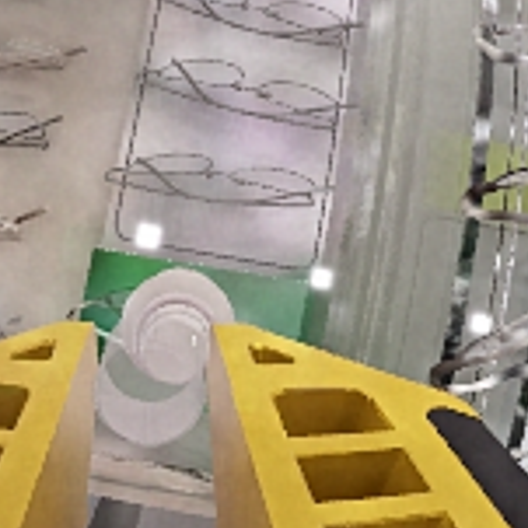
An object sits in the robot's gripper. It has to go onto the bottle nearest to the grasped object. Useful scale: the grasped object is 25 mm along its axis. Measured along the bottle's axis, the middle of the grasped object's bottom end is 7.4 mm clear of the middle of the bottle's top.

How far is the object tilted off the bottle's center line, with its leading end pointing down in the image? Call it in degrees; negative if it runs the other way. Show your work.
Leading end at (150, 357)
20 mm back along its center line: (149, 387)
If it were straight, that would be at (141, 375)
The difference has a component of 11.6 px down in the image
At about 6.71 px/mm, that's 11.6 / 6.71 = 1.7 mm
Its tail end leans asin(1.7 / 20) = 5° that way, so its leading end points up in the image
Final answer: -5
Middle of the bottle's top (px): (174, 352)
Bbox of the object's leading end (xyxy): [103, 311, 197, 401]
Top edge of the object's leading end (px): (150, 311)
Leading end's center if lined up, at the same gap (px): (173, 357)
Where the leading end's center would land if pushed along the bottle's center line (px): (153, 351)
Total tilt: 6 degrees
